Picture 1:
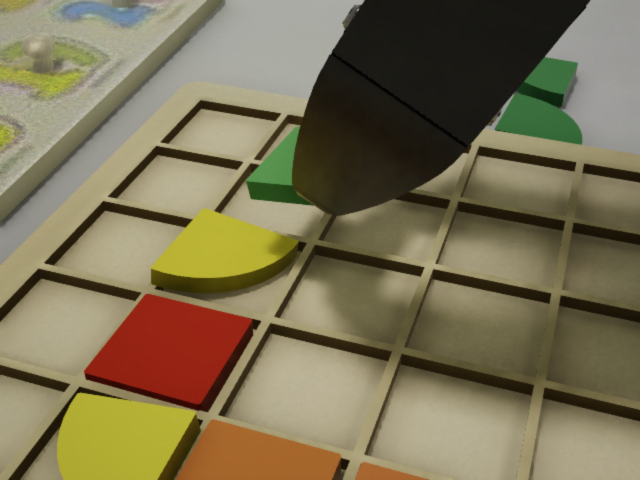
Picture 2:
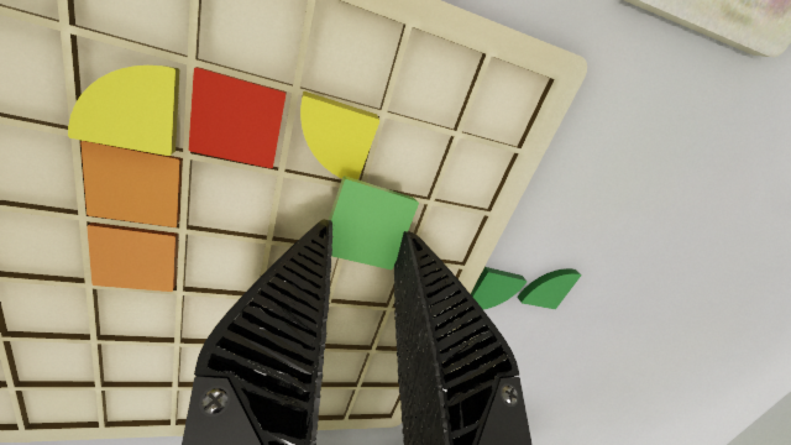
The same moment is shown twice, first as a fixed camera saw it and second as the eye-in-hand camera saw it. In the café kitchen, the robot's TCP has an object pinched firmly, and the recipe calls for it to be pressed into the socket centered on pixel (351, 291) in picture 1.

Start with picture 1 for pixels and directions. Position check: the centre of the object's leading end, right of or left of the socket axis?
left
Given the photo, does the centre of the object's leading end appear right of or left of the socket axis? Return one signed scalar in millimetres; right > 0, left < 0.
-6.6
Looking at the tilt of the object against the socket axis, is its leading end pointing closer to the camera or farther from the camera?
closer
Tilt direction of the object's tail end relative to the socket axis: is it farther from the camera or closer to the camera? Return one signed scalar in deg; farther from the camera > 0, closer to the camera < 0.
2.7
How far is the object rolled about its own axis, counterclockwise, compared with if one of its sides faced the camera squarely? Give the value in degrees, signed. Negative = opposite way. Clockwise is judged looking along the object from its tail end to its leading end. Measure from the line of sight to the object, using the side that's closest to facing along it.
-30.3
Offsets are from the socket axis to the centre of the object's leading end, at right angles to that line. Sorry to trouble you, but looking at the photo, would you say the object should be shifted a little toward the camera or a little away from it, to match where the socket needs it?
toward
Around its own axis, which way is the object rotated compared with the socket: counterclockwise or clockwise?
clockwise
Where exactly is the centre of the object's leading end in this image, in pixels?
(324, 174)
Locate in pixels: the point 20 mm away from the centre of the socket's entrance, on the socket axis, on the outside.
(353, 220)
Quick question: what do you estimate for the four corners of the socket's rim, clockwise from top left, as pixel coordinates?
(314, 244), (425, 267), (394, 345), (272, 317)
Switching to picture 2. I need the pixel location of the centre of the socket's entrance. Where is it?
(314, 216)
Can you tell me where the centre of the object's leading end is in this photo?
(367, 222)
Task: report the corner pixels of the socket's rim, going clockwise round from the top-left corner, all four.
(283, 176), (358, 191), (341, 250), (271, 240)
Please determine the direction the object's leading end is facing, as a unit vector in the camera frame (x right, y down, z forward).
[-0.26, -0.34, 0.90]
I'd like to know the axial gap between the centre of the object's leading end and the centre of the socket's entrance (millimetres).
20.3 mm
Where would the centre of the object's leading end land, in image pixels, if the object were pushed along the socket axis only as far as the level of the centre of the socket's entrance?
(359, 196)
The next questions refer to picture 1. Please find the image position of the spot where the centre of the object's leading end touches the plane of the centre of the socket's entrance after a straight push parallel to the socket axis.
(324, 243)
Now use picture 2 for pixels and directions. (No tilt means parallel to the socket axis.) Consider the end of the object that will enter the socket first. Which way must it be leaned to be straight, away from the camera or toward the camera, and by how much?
Toward the camera, 9.5°
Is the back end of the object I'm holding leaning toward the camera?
Yes.
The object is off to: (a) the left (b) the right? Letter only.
b
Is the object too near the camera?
Yes
